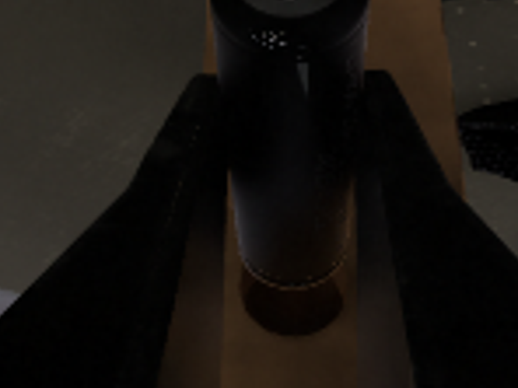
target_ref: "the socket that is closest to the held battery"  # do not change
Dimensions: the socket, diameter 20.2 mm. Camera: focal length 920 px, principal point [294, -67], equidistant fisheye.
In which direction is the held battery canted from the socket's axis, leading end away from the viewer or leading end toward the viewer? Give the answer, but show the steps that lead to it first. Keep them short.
If it were straight, the held battery would be seen about 22° from end-on
It's seen about 26° from end-on
Its tail end leans 26 - 22 = 4° away from the viewer, so its leading end points toward the viewer
=> Toward
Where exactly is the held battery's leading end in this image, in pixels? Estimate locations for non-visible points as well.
[293, 242]
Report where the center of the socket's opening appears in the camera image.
[293, 285]
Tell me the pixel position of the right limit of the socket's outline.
[348, 284]
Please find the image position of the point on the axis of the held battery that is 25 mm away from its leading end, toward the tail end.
[292, 167]
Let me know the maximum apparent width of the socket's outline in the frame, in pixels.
108
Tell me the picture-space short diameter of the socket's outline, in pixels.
101
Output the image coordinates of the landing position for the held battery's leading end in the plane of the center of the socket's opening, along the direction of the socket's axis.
[293, 276]
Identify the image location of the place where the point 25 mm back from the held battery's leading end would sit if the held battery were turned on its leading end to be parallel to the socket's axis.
[292, 177]
